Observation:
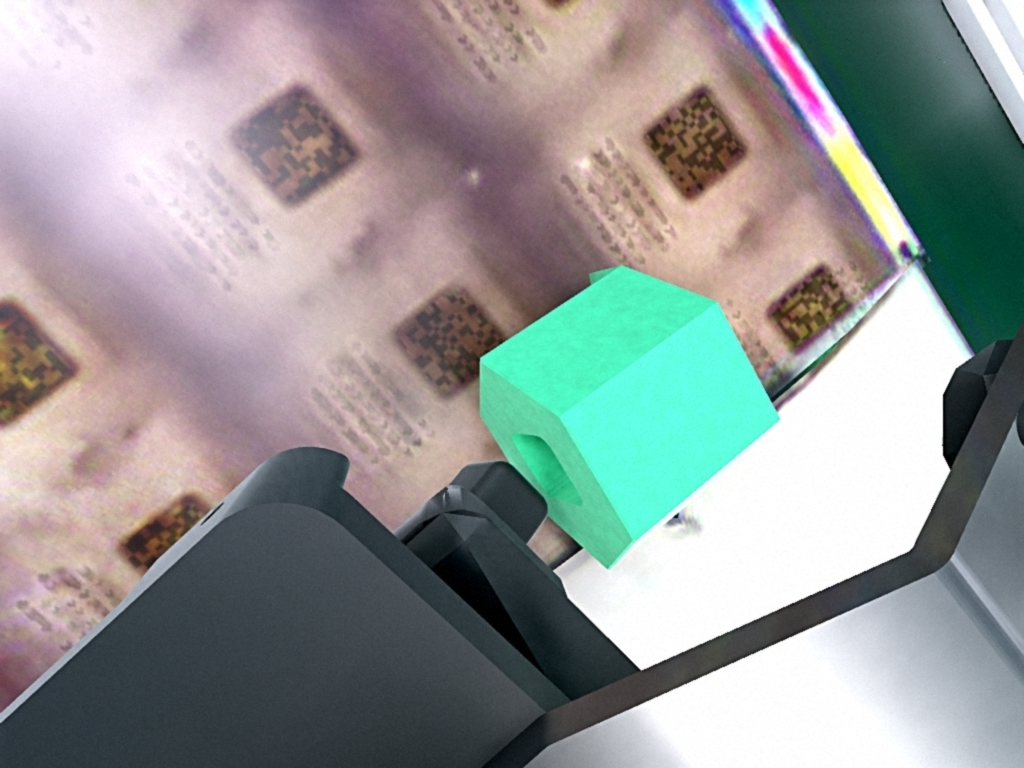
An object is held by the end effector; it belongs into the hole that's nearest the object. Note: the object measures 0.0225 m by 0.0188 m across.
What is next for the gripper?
Tilt the object's back end 15° toward the top of the picture and 7° further from the camera, pivoting on its leading end. Move the object 2.5 mm toward the bottom of the picture and 5.3 mm nearer to the camera. Then push it straight in.

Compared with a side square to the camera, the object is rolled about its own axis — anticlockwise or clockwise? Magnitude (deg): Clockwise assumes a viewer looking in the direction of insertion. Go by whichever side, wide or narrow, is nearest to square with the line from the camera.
Clockwise, 21°

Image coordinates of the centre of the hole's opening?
(545, 468)

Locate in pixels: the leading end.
(511, 481)

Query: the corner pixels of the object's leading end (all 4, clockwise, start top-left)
(469, 459), (508, 455), (556, 504), (513, 503)

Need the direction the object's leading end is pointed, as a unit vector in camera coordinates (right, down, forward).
[0.58, -0.69, 0.44]

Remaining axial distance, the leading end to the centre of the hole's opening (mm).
7.3 mm

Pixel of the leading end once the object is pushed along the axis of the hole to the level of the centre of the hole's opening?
(534, 463)
